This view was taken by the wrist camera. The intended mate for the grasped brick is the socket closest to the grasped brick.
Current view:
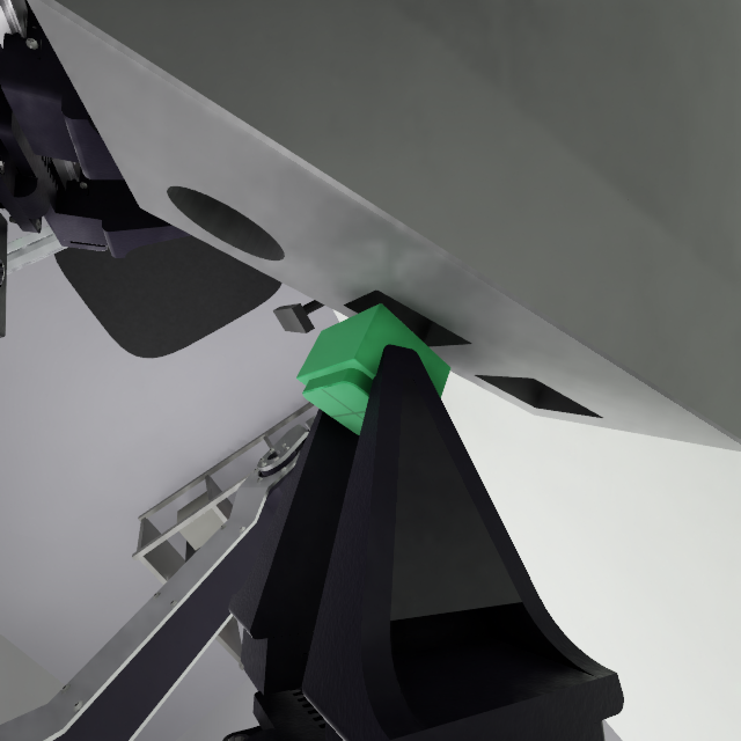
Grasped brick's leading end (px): (383, 348)
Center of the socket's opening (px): (402, 323)
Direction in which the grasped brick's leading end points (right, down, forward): [0.36, -0.81, 0.47]
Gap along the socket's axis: 10.4 mm
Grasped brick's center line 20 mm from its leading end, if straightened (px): (358, 406)
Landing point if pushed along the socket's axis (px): (396, 319)
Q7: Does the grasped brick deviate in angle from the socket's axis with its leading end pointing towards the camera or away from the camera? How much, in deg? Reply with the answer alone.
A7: Away, 21.0 deg
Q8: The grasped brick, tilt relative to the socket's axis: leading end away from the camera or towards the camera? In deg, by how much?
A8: Away, 21.0 deg
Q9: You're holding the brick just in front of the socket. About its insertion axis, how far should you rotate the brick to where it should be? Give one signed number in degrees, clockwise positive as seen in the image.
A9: -11.3°
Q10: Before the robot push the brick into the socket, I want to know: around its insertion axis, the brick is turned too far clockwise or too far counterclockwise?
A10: Too far clockwise
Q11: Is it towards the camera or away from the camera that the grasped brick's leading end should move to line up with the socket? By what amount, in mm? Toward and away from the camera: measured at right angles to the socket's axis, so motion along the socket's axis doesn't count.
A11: Away, 0.7 mm
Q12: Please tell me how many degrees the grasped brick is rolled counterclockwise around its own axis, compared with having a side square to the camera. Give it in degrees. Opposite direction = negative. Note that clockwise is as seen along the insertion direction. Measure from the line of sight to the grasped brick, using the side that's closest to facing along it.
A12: -30.2
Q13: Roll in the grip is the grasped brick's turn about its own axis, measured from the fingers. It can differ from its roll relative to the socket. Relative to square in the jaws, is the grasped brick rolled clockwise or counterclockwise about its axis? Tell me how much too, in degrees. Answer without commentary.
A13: Clockwise, 10.4 deg
